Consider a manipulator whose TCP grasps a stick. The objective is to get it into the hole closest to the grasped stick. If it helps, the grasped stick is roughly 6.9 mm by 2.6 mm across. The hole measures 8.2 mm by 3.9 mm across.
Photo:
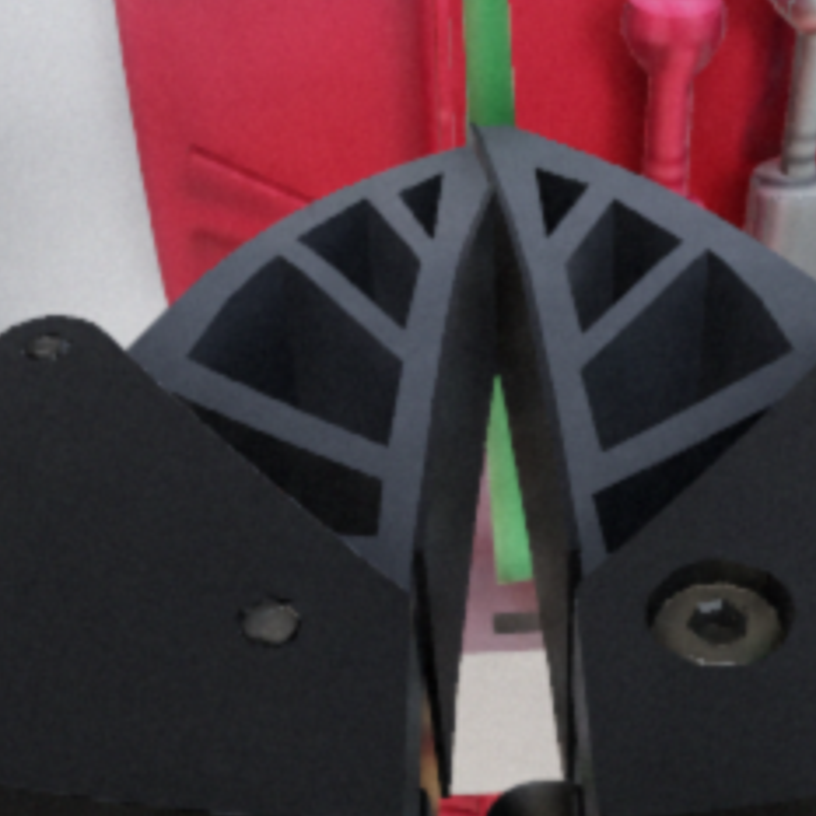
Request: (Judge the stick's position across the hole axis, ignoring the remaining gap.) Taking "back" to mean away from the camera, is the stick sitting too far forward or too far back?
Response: too far back
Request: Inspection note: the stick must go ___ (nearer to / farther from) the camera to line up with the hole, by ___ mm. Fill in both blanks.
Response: Nearer to, 6.2 mm
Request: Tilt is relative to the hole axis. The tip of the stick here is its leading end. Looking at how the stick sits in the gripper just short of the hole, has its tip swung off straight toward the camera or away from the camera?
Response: Its tip has swung 2° away from the camera.
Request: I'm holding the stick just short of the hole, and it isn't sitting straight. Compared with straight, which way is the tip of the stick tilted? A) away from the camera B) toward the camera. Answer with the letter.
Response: A
